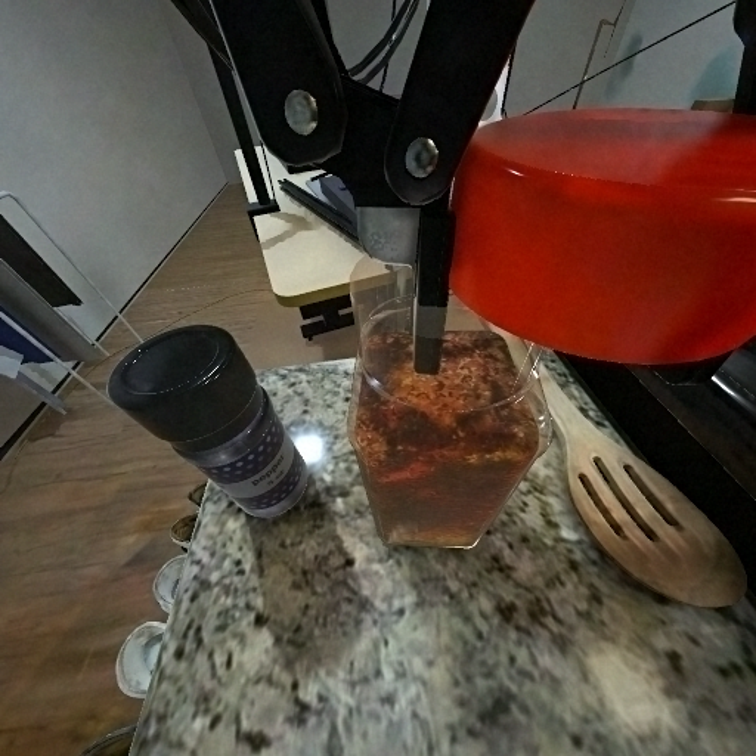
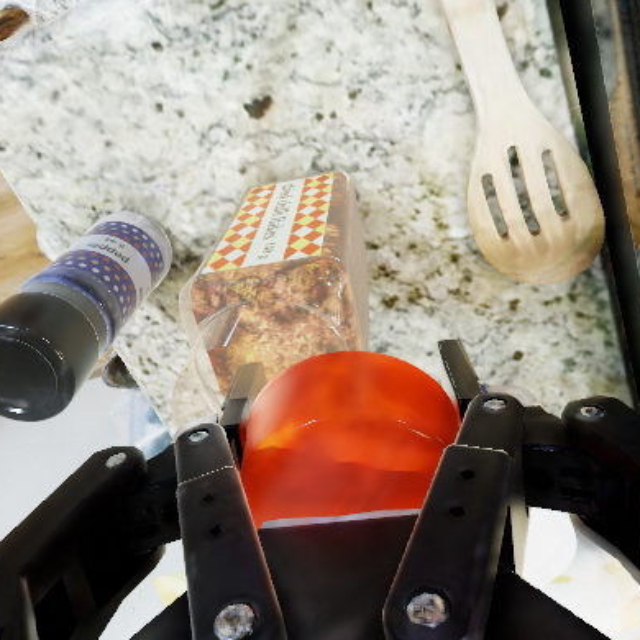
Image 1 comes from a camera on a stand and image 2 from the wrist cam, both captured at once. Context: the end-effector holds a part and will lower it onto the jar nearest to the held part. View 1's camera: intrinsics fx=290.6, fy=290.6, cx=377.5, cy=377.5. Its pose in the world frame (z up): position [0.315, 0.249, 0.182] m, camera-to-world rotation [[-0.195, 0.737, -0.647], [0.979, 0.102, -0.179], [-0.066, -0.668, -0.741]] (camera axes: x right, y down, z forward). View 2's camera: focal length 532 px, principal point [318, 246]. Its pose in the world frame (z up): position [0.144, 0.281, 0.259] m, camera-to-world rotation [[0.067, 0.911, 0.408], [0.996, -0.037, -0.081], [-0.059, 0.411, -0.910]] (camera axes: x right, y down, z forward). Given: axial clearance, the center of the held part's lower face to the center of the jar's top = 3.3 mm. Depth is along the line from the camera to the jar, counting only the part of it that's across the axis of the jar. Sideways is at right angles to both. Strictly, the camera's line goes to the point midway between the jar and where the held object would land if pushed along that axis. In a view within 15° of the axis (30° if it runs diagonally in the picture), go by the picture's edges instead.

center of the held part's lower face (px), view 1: [576, 268]
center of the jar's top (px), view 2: [260, 419]
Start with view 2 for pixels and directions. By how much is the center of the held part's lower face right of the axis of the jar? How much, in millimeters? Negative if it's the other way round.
25.7
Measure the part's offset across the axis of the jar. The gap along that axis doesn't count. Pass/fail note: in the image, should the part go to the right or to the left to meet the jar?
To the left
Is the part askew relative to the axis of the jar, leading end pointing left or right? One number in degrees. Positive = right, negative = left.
-1
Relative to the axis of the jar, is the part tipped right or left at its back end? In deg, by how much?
1° right
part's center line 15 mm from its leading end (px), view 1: [617, 187]
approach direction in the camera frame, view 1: [0.07, 0.67, 0.74]
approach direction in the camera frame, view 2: [0.06, -0.41, 0.91]
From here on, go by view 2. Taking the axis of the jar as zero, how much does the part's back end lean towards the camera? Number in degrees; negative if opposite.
0
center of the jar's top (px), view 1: [452, 271]
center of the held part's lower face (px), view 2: [352, 435]
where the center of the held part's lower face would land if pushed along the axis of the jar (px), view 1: [570, 282]
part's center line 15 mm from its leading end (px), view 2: [354, 481]
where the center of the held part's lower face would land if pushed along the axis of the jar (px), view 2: [352, 427]
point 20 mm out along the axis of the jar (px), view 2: [247, 477]
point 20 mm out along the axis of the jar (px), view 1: [465, 173]
